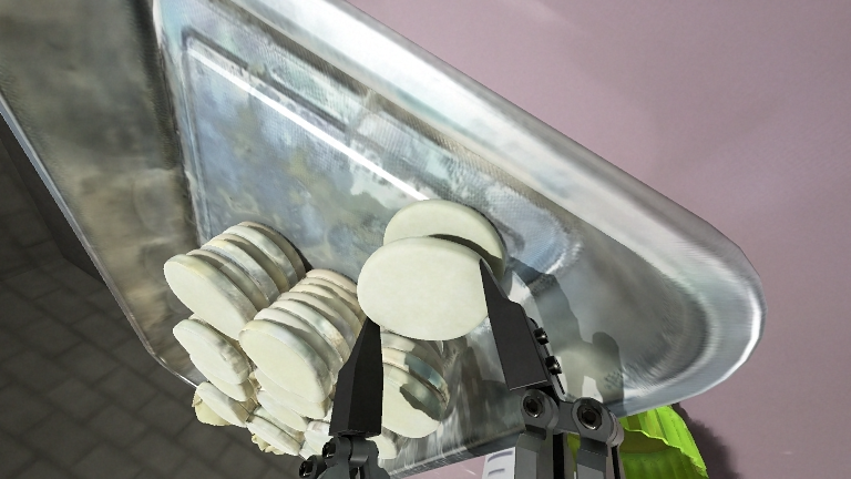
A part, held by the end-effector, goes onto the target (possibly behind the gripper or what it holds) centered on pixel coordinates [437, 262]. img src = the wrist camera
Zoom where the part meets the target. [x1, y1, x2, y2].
[320, 130, 550, 360]
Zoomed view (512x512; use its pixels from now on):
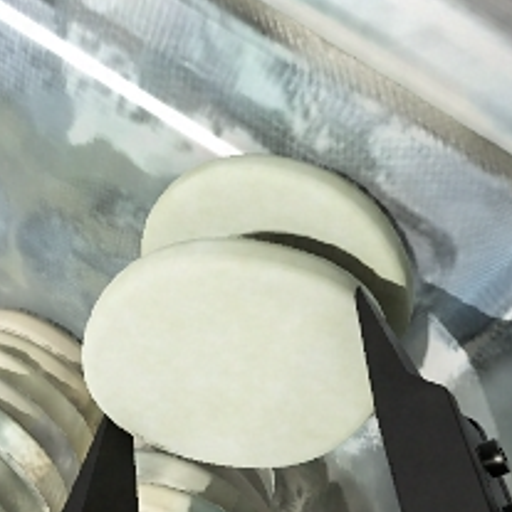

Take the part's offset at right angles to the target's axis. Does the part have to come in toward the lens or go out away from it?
in

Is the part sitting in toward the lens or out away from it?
out

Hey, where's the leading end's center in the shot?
[236, 353]

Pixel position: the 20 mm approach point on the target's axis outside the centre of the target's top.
[237, 343]

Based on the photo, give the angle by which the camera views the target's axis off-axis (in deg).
41

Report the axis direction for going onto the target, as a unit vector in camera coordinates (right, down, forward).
[0.33, -0.51, 0.79]

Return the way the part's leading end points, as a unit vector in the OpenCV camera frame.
[0.06, -0.55, 0.83]

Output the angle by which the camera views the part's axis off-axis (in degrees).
45

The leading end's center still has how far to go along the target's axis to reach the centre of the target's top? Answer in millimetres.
14.8 mm

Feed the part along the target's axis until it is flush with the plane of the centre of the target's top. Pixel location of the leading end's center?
[254, 318]

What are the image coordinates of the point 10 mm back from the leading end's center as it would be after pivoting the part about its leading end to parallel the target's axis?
[222, 380]
